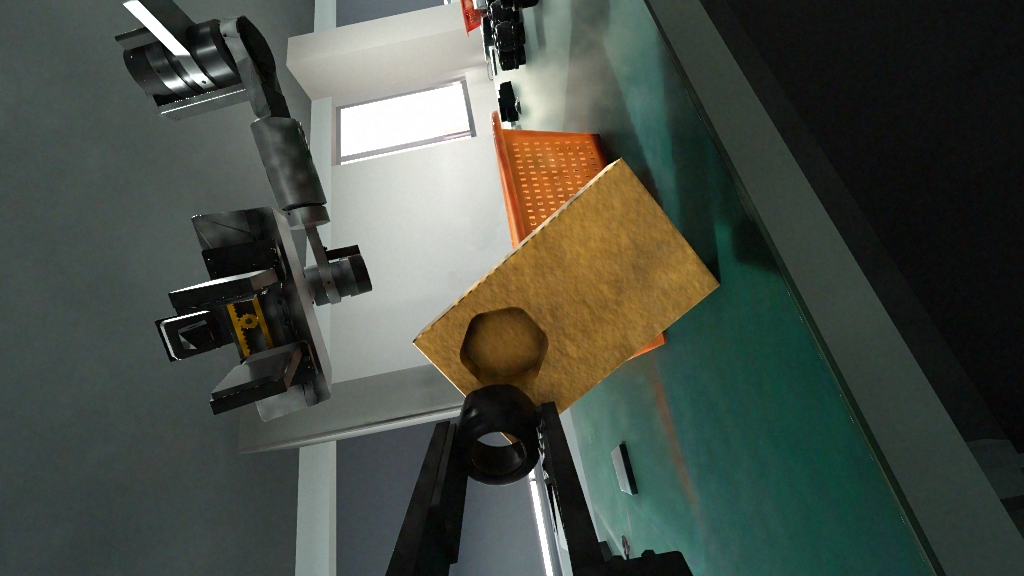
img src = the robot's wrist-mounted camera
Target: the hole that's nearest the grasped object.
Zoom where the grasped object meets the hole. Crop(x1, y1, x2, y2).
crop(350, 256, 670, 576)
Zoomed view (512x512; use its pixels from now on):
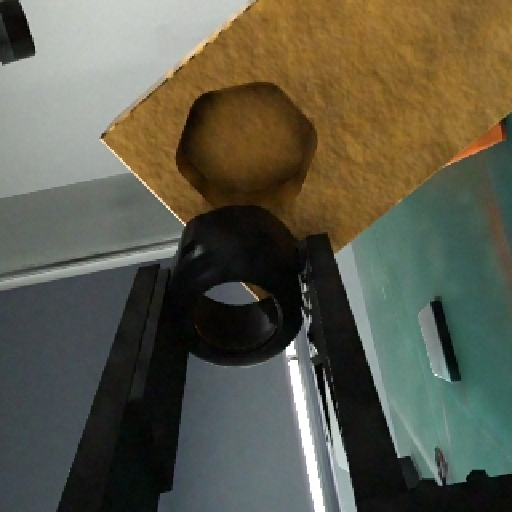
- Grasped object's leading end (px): (237, 258)
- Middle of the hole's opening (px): (246, 149)
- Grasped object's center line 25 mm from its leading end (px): (236, 316)
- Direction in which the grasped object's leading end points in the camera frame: [-0.02, -0.27, 0.96]
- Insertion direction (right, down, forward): [-0.02, -0.18, 0.98]
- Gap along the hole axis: 11 mm
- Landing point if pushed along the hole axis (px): (238, 241)
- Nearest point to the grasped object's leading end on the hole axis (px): (246, 161)
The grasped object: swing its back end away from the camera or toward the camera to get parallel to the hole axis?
Toward
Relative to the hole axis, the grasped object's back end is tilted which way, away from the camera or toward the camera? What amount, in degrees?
Away, 5 degrees
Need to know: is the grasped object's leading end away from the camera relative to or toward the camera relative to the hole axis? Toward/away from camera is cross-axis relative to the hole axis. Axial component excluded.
Away
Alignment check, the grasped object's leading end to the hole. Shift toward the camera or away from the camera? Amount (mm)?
Toward, 32 mm
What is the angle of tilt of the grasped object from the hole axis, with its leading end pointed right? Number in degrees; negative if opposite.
0
